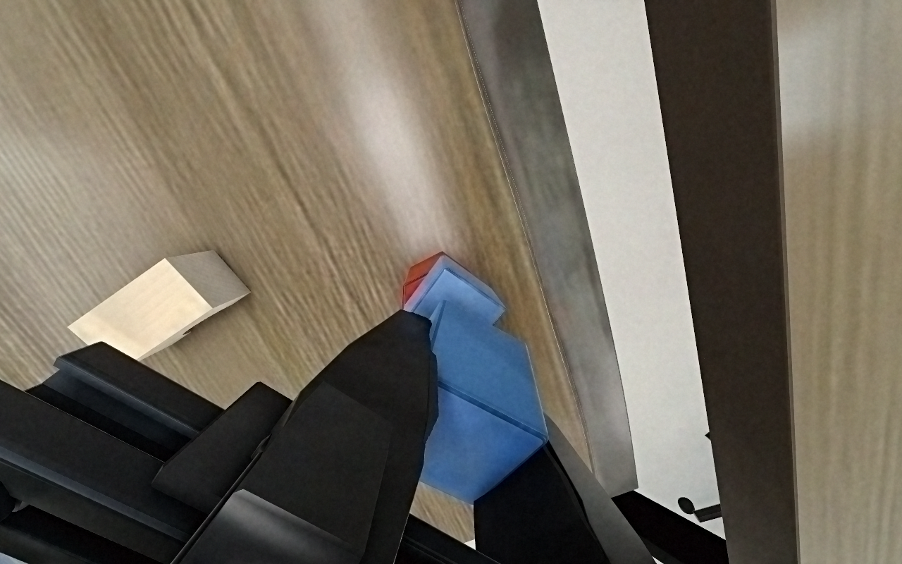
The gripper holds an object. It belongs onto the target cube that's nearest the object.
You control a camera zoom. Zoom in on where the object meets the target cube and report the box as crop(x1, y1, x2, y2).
crop(340, 210, 640, 510)
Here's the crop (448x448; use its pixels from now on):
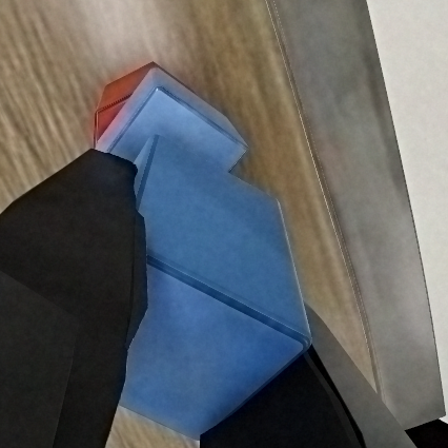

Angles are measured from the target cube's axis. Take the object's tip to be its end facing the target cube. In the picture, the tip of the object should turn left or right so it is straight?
left

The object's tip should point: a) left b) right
a

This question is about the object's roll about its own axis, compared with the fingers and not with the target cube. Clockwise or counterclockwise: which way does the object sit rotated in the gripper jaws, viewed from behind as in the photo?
Counterclockwise

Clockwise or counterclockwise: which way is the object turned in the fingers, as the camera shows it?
counterclockwise

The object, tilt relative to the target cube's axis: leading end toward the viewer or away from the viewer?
Toward

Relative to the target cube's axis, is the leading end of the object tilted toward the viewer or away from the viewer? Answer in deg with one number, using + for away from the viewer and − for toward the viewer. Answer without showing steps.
-7

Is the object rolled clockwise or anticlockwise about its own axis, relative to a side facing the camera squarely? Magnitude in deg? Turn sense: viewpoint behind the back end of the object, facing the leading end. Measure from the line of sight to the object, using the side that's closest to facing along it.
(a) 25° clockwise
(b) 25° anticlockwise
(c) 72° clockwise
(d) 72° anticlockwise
a

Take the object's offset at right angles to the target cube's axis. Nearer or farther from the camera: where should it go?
nearer

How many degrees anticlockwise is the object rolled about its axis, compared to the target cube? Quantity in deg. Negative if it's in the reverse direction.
7

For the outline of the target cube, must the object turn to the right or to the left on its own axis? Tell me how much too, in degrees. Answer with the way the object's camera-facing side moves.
Right, 7°

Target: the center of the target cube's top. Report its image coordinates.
(167, 165)

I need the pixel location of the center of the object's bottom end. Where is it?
(181, 219)

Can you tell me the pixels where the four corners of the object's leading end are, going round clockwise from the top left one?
(153, 130), (284, 203), (204, 293), (88, 234)

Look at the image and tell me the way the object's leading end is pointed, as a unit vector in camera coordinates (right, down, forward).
[0.11, -0.39, 0.91]

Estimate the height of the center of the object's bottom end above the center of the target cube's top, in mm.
15.5 mm

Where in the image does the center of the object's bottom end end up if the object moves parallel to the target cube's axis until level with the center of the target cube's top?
(174, 186)

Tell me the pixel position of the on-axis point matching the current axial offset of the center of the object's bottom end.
(173, 195)
